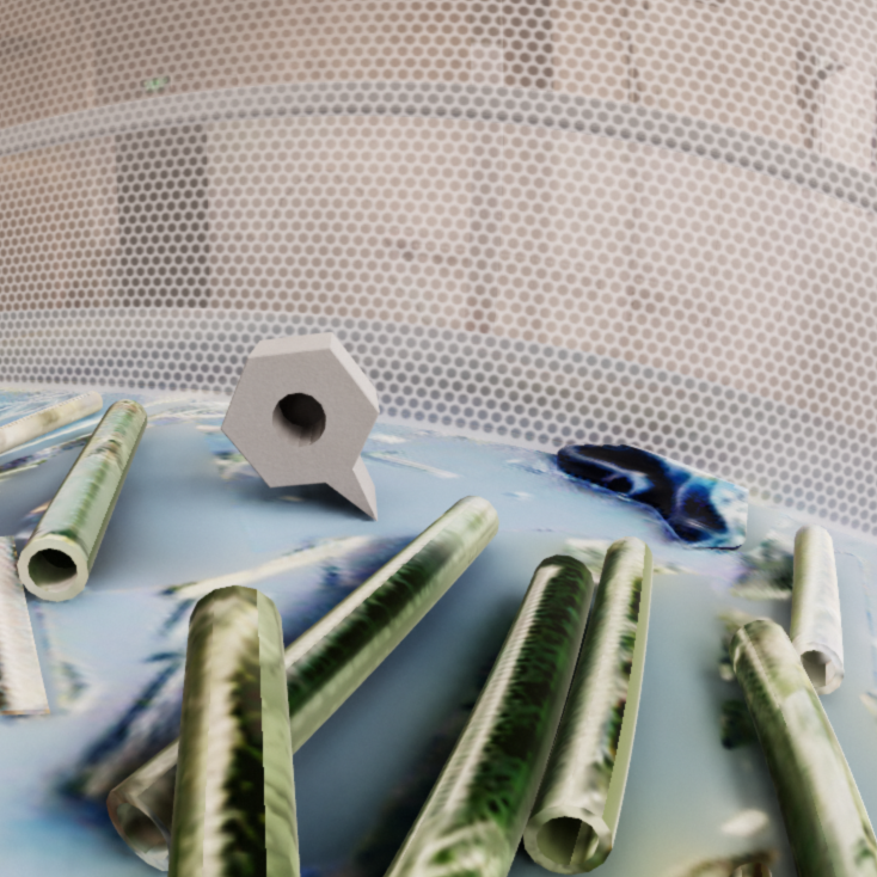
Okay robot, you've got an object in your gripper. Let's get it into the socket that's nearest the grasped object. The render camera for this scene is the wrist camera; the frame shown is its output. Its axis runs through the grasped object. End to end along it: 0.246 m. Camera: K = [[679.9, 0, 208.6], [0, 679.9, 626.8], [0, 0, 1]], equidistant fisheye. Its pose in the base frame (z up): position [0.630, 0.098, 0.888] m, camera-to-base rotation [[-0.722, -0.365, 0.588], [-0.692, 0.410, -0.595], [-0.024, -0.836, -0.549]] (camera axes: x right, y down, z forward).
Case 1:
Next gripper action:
Tilt the object's rear end 10° left and 3° toward the camera, pivoting on its leading end. Shift the object 3.4 mm right and 5.9 mm toward the camera. Then guide it straight in.
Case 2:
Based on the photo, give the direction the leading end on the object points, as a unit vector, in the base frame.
[0.67, -0.74, 0.08]
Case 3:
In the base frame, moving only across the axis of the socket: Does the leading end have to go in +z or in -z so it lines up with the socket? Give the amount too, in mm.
+z, 5.1 mm
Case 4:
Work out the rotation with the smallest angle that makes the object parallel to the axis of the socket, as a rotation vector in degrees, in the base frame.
[4, 3, -9]
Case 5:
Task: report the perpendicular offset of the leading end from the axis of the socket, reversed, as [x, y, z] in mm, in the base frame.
[-3.8, -2.5, 5.1]
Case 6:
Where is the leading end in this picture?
(235, 624)
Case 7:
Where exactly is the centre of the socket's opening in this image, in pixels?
(298, 420)
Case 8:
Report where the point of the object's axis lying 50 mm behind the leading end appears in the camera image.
(235, 772)
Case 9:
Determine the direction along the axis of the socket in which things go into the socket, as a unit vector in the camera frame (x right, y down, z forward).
[0.18, -0.54, 0.82]
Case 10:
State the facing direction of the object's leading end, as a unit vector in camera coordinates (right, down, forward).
[0.03, -0.62, 0.79]
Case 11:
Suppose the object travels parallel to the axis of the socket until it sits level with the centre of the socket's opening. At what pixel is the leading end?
(289, 429)
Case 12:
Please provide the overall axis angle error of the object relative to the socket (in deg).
10°
